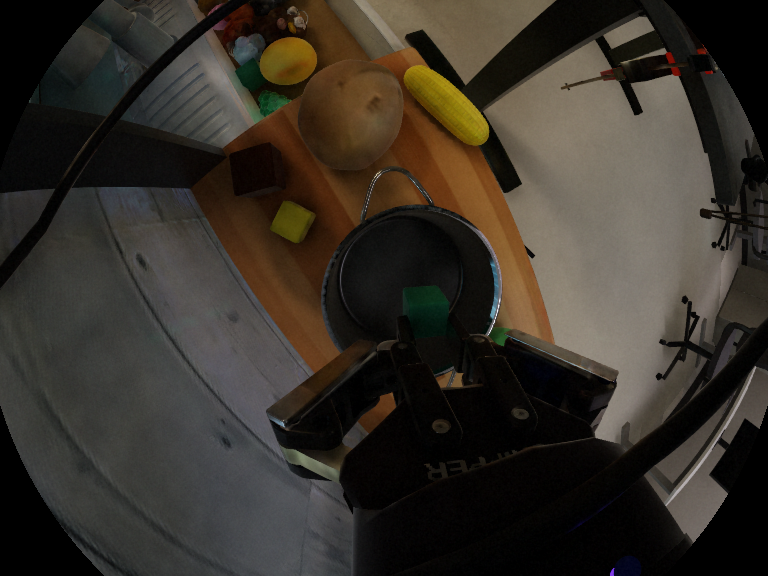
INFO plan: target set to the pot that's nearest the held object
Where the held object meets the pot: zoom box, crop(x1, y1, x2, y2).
crop(260, 130, 560, 430)
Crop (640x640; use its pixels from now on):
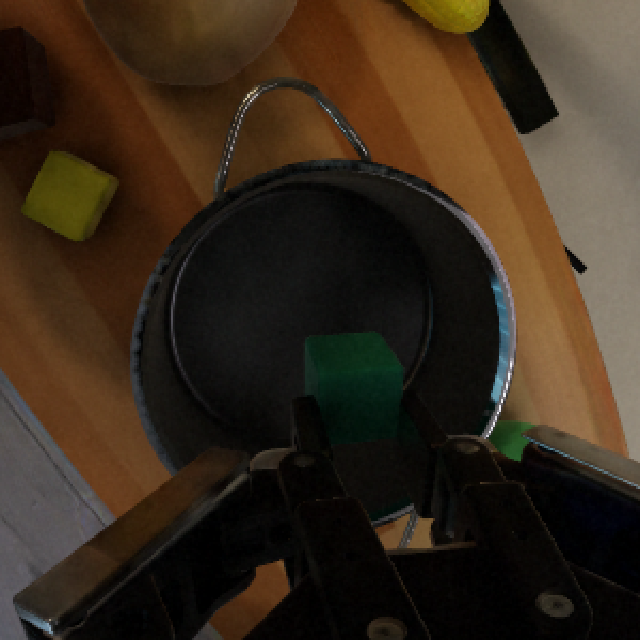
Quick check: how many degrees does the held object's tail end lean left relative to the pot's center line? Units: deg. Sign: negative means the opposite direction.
0
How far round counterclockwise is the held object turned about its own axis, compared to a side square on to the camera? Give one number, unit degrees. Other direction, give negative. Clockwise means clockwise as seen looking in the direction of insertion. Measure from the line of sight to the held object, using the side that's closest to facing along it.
-25
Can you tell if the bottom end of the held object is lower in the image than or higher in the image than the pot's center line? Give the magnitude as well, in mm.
Higher, 0.9 mm
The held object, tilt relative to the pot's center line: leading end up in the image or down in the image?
Up
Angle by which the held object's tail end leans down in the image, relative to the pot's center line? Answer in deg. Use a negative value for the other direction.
8
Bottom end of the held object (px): [341, 367]
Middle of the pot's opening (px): [337, 367]
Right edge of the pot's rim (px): [507, 360]
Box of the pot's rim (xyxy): [142, 171, 507, 530]
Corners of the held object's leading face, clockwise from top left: [303, 335], [379, 329], [375, 396], [304, 403]
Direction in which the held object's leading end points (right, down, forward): [-0.11, -0.40, 0.91]
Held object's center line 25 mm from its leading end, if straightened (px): [362, 395]
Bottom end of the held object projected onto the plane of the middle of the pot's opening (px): [339, 365]
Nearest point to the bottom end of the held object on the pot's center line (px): [339, 369]
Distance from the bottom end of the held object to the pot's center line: 1.1 mm
